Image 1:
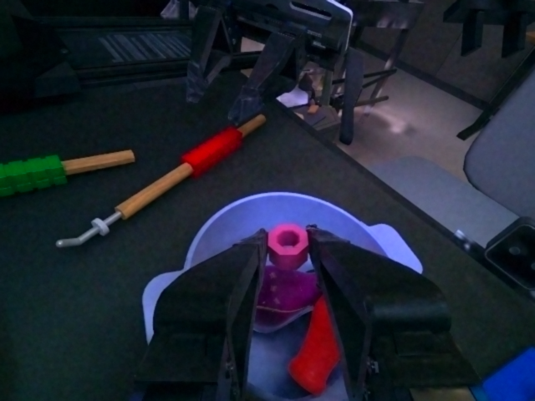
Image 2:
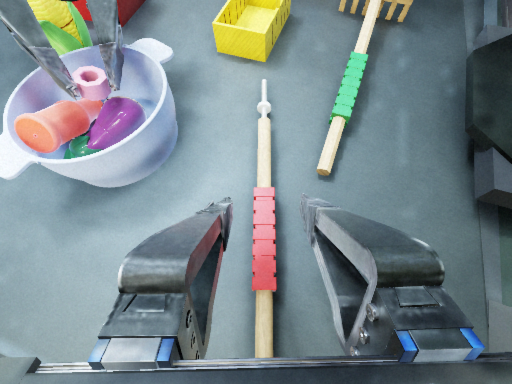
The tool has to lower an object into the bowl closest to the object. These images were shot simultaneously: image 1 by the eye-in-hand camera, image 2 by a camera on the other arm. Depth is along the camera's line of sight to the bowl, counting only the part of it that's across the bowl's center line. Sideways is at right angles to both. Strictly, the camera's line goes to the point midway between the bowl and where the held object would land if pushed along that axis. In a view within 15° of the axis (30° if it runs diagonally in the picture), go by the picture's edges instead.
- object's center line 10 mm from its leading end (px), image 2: [90, 79]
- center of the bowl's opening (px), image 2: [87, 96]
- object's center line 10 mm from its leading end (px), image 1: [287, 242]
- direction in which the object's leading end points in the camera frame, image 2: [-0.22, 0.47, 0.86]
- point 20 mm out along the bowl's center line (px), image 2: [69, 73]
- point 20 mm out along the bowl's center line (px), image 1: [311, 250]

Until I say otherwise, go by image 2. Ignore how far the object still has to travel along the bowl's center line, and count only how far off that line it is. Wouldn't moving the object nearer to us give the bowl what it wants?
No
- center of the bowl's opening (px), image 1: [300, 271]
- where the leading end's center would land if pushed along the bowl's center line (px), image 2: [100, 96]
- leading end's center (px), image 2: [95, 90]

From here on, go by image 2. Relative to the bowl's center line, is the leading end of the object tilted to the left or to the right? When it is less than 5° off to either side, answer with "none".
left
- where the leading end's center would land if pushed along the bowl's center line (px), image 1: [285, 260]
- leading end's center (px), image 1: [288, 254]

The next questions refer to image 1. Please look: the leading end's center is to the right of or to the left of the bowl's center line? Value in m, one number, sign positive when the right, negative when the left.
-0.010

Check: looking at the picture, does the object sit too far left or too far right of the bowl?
Too far left
